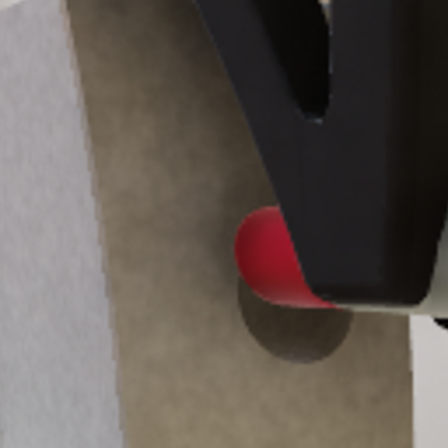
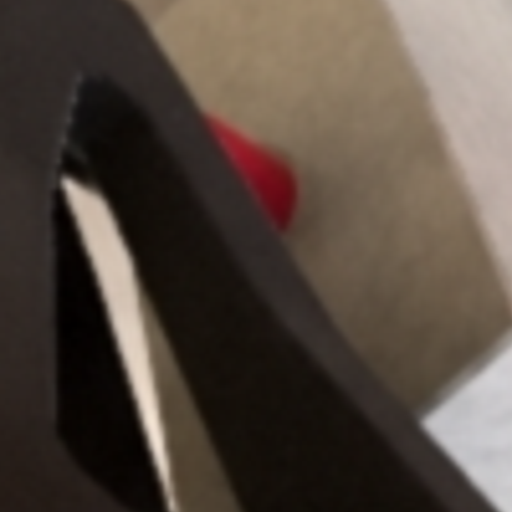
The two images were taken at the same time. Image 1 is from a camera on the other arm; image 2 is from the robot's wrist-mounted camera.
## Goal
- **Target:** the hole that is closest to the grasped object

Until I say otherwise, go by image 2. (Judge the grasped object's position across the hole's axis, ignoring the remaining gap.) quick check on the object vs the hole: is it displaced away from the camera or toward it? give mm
toward the camera, 5 mm
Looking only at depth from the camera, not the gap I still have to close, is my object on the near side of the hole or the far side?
It's on the near side.
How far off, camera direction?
5 mm too close to the camera.
